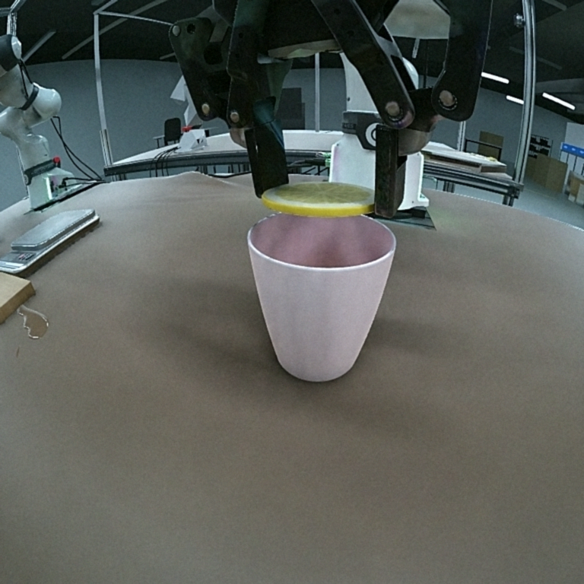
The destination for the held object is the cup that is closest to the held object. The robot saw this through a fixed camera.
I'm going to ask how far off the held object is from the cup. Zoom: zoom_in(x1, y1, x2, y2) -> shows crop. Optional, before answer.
zoom_in(160, 80, 430, 350)
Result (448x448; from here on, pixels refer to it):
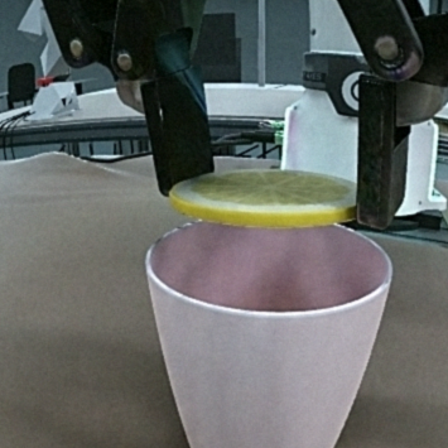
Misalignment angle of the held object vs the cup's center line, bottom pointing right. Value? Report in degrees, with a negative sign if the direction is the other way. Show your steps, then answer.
Bottom at x=270, y=198
10 mm back along its center line: x=270, y=165
If it were straight, that would be at x=271, y=165
The difference has a component of 0.5 px left
At about 3.56 px/mm, that's 0.5 / 3.56 = 0.1 mm
Its upper end leans asin(0.1 / 10) = 1° that way, so its bottom points right
=> 1
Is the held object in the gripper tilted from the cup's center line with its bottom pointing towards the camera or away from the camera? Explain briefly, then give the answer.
Bottom at x=270, y=198
10 mm back along its center line: x=270, y=165
If it were straight, that would be at x=271, y=165
The difference has a component of 0.4 px away from the camera
At about 0.77 px/mm, that's 0.4 / 0.77 = 0.5 mm
Its upper end leans asin(0.5 / 10) = 3° that way, so its bottom points towards the camera
=> towards
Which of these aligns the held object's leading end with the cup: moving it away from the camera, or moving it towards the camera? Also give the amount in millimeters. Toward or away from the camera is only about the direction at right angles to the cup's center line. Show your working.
Bottom at x=270, y=198, cup at x=269, y=251
Gap along the axis ≈ 16.5 mm
Pushed straight in, it lands at x=268, y=250
Its miss has a component of 0.9 px away from the camera
Scale that way ≈ 1.29 px/mm
Offset = 0.9 / 1.29 = 0.7 mm
=> towards, 0.7 mm
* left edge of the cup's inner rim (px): x=152, y=249
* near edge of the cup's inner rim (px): x=267, y=312
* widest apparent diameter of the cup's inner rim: 238 px
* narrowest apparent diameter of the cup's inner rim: 98 px
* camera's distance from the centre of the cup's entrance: 14.4 cm
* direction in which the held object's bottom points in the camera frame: [0.03, 0.84, 0.54]
